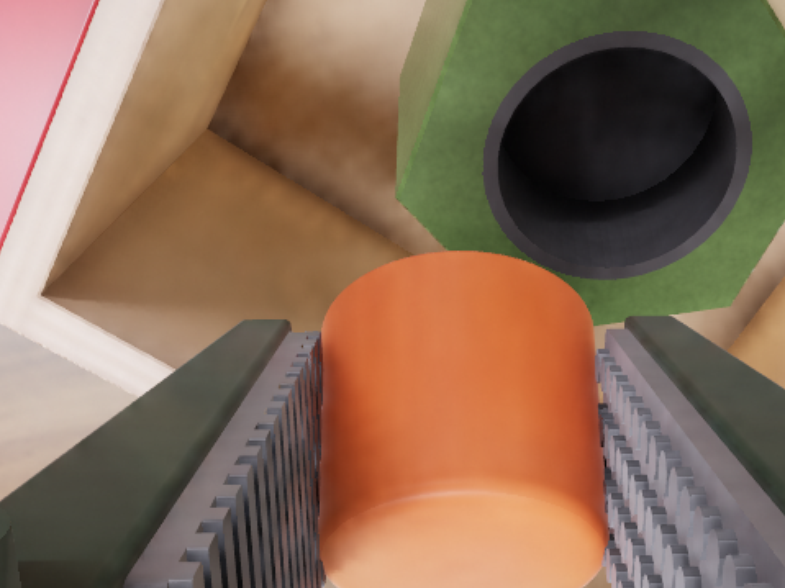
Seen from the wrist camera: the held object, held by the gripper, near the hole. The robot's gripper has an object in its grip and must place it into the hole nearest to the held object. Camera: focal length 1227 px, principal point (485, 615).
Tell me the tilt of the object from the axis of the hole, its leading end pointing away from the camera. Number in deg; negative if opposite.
-16
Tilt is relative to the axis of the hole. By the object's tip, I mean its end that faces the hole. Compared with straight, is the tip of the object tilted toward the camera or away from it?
The tip is tilted 16° toward the camera.
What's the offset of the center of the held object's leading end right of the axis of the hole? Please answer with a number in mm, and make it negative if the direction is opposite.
-19
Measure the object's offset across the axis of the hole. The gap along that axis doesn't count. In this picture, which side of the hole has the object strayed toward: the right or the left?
It has strayed toward the left.
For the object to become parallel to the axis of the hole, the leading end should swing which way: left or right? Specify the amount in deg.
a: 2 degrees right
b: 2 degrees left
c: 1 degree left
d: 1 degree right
b
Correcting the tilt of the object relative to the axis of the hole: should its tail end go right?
Yes
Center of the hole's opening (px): (616, 165)
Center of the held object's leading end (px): (457, 341)
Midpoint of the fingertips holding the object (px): (460, 445)
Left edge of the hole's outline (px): (498, 180)
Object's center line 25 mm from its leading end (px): (463, 563)
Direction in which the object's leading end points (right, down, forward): [-0.03, -0.91, 0.41]
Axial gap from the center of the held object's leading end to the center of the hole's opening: 32 mm
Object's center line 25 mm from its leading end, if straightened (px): (461, 519)
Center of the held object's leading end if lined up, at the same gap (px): (646, 336)
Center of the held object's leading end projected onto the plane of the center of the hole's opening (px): (454, 170)
